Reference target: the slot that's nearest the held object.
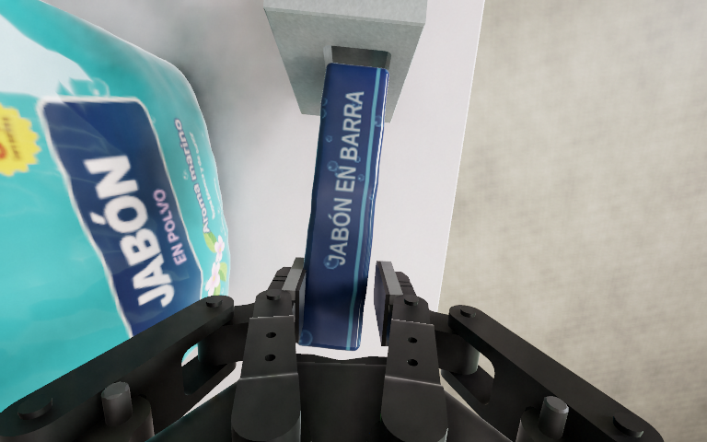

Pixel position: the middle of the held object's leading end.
(356, 92)
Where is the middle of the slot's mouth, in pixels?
(356, 85)
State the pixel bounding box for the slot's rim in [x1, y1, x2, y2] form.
[322, 44, 393, 112]
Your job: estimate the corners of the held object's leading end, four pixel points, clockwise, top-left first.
(327, 58), (390, 66), (375, 114), (332, 109)
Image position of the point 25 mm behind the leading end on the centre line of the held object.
(350, 139)
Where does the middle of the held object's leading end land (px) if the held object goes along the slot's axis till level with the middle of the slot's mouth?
(356, 82)
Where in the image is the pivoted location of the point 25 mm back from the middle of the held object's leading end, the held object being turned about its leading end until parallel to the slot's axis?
(351, 138)
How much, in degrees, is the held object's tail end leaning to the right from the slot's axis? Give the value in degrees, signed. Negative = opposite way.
-1
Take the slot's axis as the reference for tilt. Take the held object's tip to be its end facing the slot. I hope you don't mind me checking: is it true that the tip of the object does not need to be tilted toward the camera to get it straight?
Yes
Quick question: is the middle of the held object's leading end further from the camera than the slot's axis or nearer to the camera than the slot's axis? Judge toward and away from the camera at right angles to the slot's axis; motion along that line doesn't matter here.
nearer
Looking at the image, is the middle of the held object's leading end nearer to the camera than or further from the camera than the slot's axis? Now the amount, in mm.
2.8 mm nearer
